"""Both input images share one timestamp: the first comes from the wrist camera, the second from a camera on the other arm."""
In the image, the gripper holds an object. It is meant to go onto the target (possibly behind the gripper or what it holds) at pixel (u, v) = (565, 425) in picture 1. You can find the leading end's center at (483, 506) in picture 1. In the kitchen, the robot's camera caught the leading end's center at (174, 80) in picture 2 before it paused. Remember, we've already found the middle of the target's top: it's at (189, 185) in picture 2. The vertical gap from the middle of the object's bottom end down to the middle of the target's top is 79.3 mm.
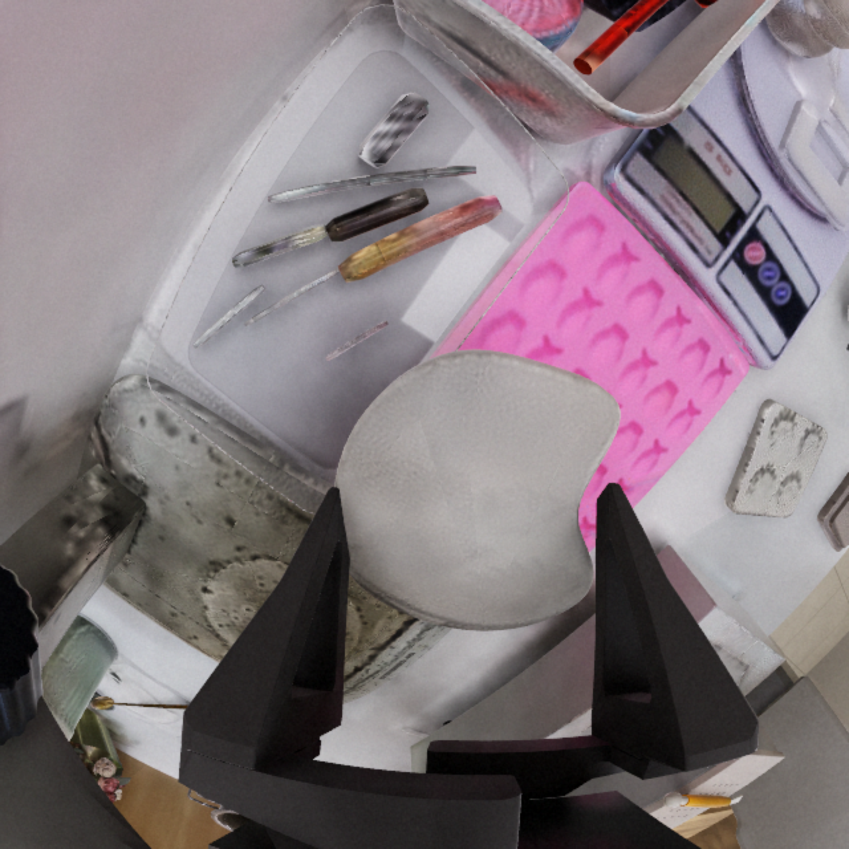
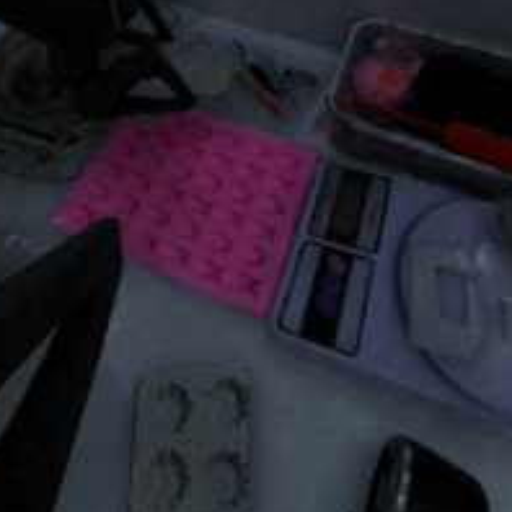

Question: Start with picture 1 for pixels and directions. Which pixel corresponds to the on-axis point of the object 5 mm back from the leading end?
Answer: (483, 515)

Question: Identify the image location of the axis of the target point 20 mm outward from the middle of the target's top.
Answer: (580, 441)

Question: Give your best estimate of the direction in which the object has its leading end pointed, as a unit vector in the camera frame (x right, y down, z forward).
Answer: [0.10, -0.39, 0.92]

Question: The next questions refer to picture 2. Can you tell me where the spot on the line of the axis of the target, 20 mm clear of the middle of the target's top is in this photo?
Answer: (187, 175)

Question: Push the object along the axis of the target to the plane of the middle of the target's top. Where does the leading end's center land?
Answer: (185, 130)

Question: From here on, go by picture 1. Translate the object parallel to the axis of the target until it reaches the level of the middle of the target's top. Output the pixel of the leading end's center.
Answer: (454, 414)

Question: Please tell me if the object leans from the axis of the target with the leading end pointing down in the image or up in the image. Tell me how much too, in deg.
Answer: up, 1°

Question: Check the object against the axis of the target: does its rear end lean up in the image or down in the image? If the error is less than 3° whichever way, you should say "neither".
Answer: neither

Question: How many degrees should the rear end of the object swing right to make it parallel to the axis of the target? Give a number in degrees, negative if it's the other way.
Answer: 9

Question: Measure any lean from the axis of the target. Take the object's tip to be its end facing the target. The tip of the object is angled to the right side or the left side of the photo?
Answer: It is angled to the right side.

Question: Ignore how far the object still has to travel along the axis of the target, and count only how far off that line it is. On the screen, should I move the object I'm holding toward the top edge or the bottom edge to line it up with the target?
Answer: bottom

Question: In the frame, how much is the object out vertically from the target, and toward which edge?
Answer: 6.6 mm, toward the top edge

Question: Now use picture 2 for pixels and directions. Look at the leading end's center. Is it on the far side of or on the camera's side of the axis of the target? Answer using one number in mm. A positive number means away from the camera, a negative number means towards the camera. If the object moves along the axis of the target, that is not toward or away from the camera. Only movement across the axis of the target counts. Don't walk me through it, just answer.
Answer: 55.1

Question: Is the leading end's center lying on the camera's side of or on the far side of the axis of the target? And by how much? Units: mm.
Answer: far side, 55.1 mm
